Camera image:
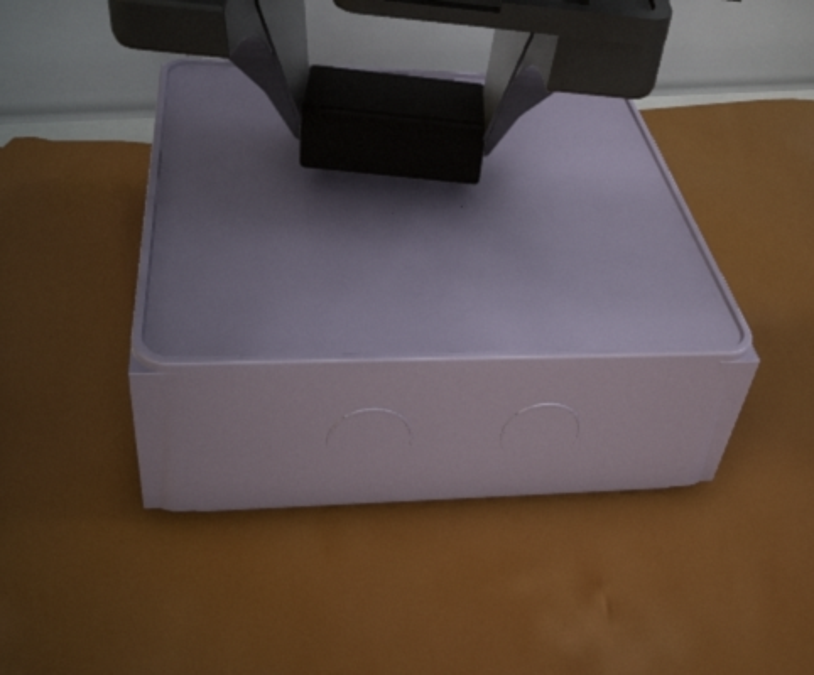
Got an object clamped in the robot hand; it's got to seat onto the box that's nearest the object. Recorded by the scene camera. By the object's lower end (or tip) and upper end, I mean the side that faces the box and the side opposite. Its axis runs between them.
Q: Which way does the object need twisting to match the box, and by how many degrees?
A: Counterclockwise, 8.4°
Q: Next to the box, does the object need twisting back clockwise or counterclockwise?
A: counterclockwise
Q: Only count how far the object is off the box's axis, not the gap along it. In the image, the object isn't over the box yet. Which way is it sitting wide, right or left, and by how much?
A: Left, 12.2 mm
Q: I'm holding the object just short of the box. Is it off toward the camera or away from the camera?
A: It's off away from the camera.
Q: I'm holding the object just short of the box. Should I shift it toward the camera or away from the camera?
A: I should shift it toward the camera.
